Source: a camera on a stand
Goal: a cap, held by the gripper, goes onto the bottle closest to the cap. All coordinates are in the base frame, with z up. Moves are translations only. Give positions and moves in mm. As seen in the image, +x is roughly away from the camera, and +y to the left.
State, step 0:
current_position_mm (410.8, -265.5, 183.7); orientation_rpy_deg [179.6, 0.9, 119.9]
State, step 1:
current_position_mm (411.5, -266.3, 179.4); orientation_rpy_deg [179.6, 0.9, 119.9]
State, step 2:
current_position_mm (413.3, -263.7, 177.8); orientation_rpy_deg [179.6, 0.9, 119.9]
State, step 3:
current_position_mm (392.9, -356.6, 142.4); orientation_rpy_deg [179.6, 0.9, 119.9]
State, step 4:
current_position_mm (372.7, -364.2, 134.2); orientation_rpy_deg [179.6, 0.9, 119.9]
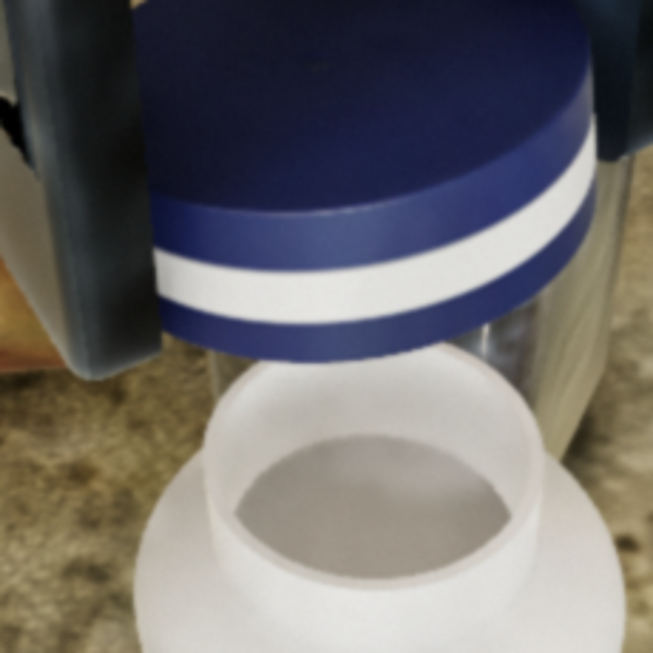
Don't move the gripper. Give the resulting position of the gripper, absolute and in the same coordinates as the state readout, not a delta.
(372.7, -364.2, 134.2)
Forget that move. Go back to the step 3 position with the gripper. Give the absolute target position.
(392.9, -356.6, 142.4)
